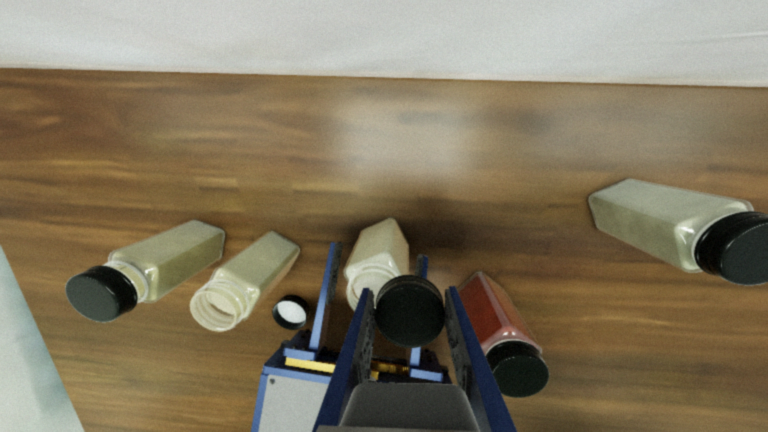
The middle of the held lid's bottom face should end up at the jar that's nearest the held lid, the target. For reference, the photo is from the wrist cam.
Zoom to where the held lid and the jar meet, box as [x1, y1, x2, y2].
[280, 140, 530, 390]
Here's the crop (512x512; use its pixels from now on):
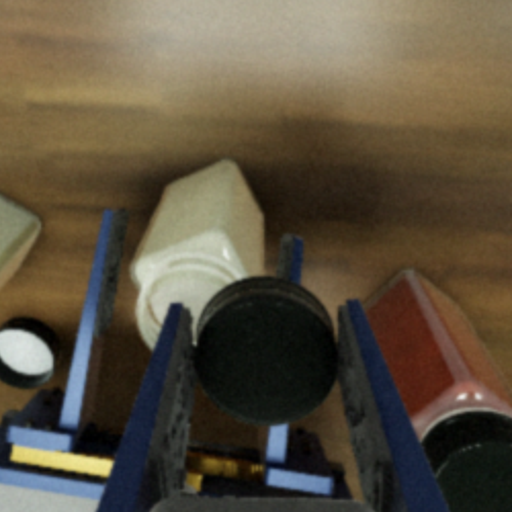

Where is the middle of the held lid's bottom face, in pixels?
[264, 339]

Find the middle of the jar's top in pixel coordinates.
[190, 324]

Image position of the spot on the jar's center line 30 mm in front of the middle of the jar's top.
[176, 393]

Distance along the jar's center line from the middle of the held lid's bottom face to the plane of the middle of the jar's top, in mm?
10 mm

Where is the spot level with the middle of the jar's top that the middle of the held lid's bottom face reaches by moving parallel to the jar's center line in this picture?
[264, 318]

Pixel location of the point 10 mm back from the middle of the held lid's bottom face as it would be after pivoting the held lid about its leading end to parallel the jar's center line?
[265, 362]

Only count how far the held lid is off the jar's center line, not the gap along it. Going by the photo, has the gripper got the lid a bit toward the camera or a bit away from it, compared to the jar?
A bit toward the camera, 5 mm.

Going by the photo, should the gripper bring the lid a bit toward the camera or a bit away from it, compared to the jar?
A bit away from the camera, 5 mm.

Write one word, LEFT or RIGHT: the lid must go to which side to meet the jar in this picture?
LEFT

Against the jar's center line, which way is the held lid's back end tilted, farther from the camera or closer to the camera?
closer
